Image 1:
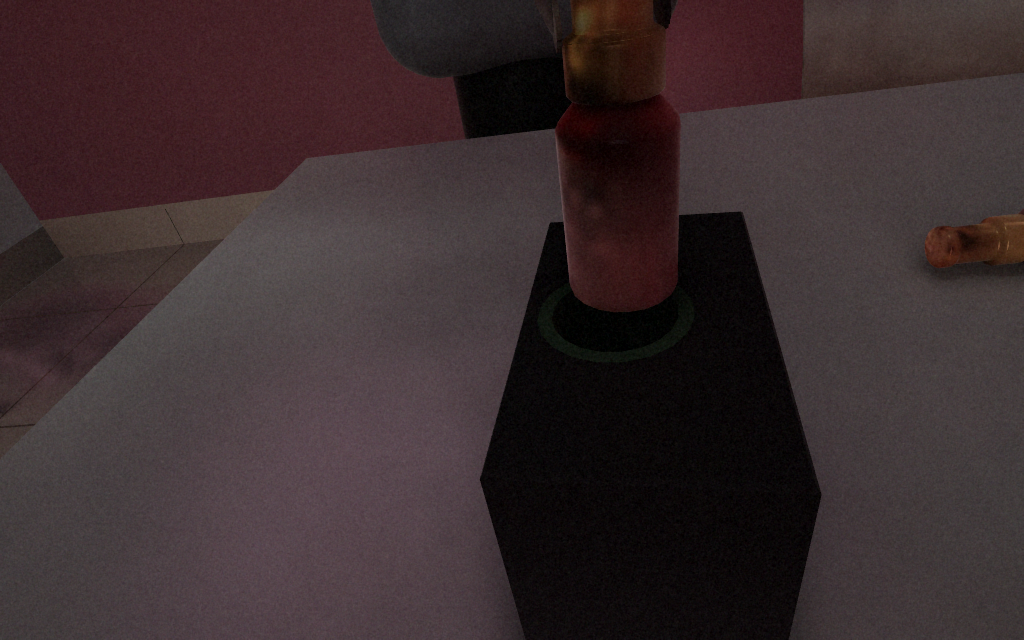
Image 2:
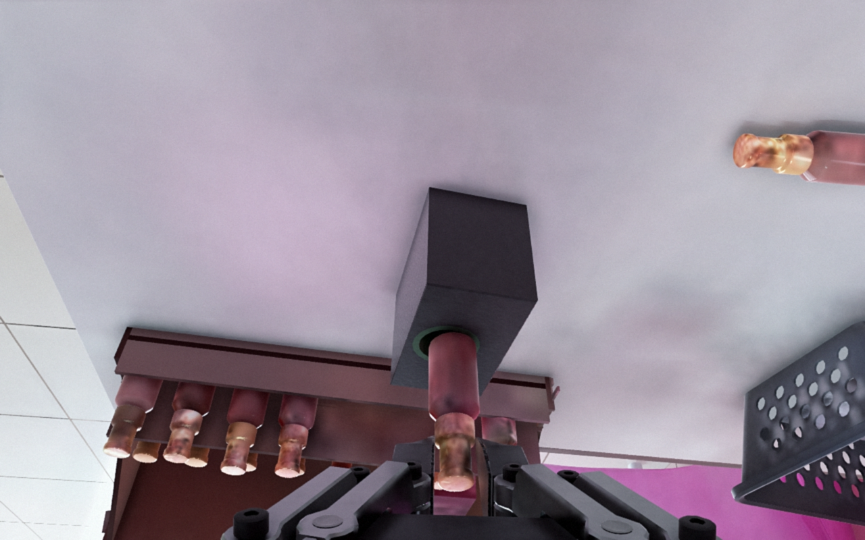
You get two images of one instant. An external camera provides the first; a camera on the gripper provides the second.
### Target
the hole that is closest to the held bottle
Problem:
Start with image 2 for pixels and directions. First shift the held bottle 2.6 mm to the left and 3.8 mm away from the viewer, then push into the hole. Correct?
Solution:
Yes. It's already straight, so go ahead.
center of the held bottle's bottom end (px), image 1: (623, 289)
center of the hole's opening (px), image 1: (614, 312)
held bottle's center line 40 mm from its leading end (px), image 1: (614, 52)
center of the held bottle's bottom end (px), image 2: (452, 344)
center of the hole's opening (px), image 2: (446, 345)
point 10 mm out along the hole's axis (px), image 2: (446, 366)
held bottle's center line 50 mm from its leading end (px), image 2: (456, 462)
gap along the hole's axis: 1.9 mm
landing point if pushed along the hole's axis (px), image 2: (452, 340)
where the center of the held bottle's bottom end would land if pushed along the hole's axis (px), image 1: (623, 297)

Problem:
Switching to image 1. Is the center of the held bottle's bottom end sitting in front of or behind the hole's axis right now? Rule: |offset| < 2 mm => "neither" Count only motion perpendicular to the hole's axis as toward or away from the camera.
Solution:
behind

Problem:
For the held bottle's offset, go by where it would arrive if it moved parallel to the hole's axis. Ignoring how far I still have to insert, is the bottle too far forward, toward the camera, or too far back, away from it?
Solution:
It's too far back.
